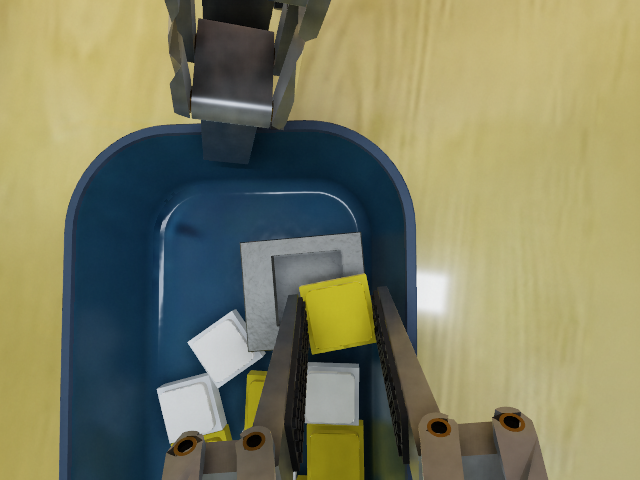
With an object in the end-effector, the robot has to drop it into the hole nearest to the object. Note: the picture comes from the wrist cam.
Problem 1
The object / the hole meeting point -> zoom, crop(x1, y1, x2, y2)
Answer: crop(200, 170, 470, 440)
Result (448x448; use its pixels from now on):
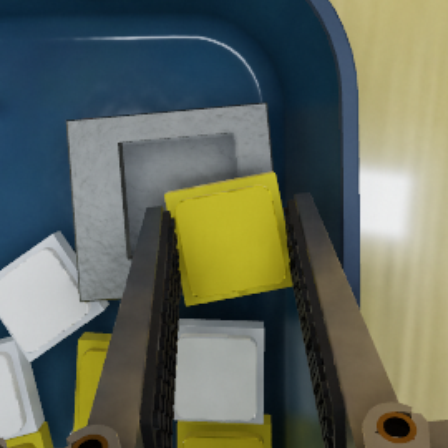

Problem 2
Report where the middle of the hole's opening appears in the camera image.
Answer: (180, 195)

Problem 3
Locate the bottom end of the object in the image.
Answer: (230, 234)

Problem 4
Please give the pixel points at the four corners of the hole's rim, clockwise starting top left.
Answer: (117, 142), (234, 132), (244, 250), (127, 259)

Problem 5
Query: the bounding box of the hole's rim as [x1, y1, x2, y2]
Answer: [117, 132, 244, 259]

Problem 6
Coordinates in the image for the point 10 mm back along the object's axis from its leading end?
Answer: (230, 239)

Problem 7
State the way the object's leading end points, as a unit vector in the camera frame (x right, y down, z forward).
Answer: [0.05, 0.04, 1.00]

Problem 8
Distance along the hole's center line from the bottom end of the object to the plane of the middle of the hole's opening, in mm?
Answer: Hard to tell from nearly end-on: roughly 0 to 20 mm. A look from the side would help.

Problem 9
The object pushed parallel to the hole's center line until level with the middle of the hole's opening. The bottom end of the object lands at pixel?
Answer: (231, 229)

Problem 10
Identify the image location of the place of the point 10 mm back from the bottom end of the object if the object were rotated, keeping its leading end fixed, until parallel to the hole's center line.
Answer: (230, 239)

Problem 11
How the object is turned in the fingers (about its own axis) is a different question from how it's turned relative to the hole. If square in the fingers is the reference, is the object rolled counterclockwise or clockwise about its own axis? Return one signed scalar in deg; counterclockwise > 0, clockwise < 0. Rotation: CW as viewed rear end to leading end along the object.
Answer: 6

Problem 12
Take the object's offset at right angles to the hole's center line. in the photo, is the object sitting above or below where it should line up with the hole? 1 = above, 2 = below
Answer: 2

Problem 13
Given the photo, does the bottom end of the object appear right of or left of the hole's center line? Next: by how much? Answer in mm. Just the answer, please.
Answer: Right, 15.6 mm

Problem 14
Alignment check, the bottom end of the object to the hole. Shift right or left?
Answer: Left

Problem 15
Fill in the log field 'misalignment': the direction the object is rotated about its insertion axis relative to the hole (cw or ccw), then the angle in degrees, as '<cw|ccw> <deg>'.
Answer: ccw 6

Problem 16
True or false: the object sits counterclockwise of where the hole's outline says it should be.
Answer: True.
